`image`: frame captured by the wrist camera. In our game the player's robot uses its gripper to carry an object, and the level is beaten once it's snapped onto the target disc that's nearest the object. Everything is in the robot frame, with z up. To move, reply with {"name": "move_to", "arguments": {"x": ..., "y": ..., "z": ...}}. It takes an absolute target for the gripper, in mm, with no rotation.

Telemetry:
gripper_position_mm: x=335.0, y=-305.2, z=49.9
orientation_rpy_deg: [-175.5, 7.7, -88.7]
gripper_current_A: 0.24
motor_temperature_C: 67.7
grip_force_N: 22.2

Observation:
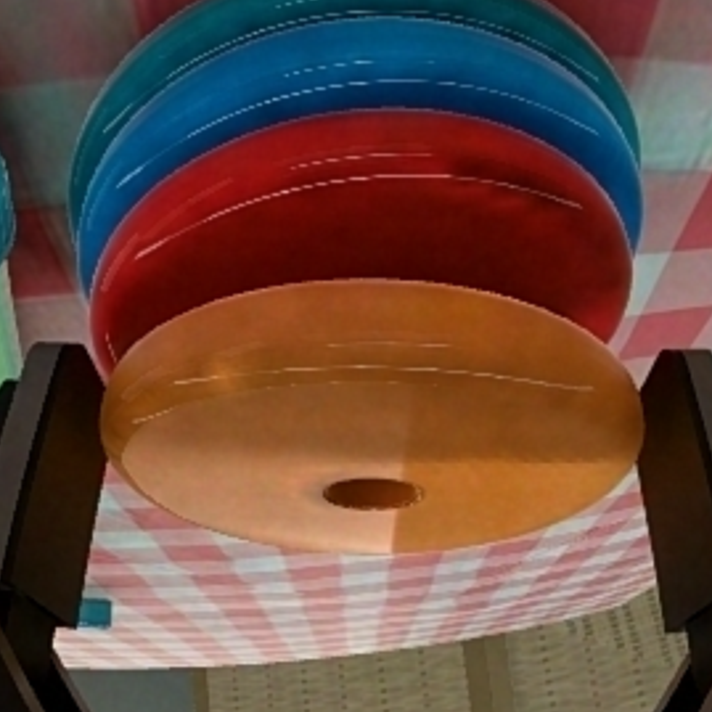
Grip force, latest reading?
22.2 N
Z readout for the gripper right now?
49.9
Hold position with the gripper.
{"name": "move_to", "arguments": {"x": 335.0, "y": -305.2, "z": 49.9}}
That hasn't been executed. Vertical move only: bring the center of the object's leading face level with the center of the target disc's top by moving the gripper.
{"name": "move_to", "arguments": {"x": 335.0, "y": -305.2, "z": 39.0}}
